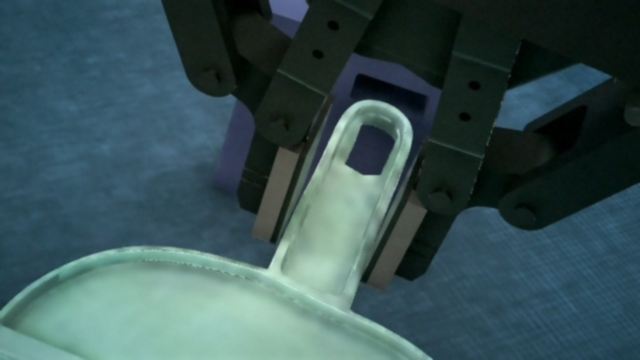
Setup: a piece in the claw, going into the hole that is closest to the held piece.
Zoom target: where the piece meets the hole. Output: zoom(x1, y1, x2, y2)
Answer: zoom(200, 0, 490, 290)
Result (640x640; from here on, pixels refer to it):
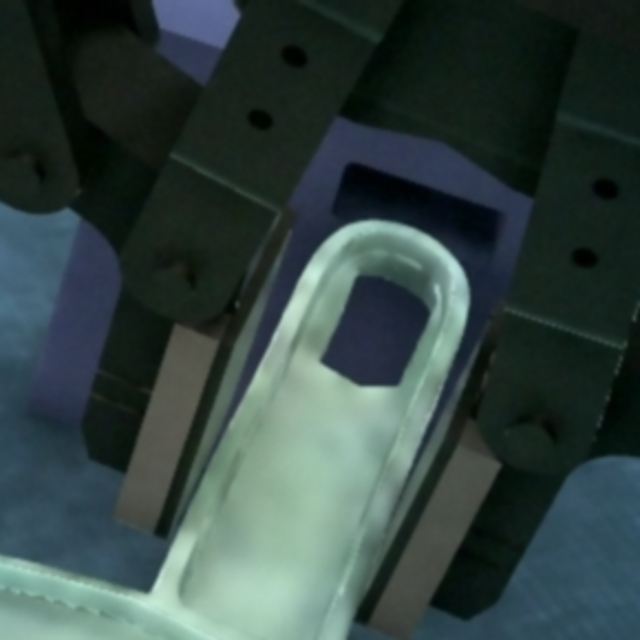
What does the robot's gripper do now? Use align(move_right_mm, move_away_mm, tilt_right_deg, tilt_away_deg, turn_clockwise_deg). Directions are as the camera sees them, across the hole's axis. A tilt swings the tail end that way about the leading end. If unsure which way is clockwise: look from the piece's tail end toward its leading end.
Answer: align(0.5, -4.0, 6, -4, -2)
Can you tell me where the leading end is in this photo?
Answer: [407, 248]
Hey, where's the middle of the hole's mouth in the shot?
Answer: [419, 214]
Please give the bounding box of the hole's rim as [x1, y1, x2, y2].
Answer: [328, 159, 511, 268]
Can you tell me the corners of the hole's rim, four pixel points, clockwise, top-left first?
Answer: [348, 159], [511, 214], [489, 268], [328, 215]
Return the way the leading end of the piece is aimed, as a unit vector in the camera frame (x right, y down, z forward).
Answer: [0.28, -0.62, 0.73]
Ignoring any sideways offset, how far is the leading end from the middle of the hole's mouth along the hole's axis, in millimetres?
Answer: 2.1 mm
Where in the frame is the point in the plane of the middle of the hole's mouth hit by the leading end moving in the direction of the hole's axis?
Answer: [409, 239]
